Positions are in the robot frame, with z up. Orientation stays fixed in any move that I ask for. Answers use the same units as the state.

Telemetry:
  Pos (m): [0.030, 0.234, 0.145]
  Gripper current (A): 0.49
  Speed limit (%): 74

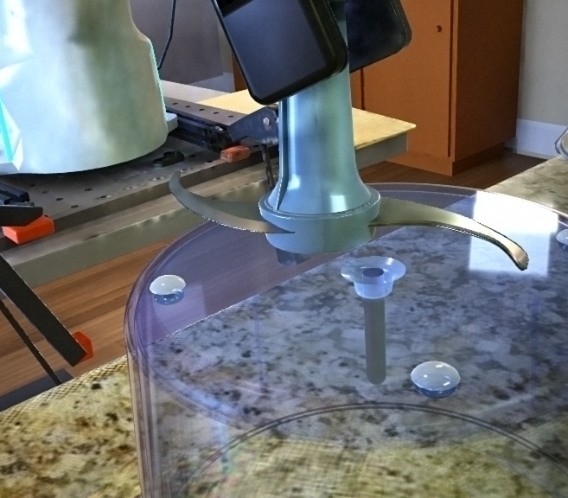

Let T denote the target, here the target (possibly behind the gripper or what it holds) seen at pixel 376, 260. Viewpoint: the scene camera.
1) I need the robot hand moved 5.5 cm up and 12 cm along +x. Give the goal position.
[0.150, 0.234, 0.200]

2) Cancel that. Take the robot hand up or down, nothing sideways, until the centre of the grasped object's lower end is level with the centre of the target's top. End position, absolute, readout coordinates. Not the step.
[0.030, 0.234, 0.142]
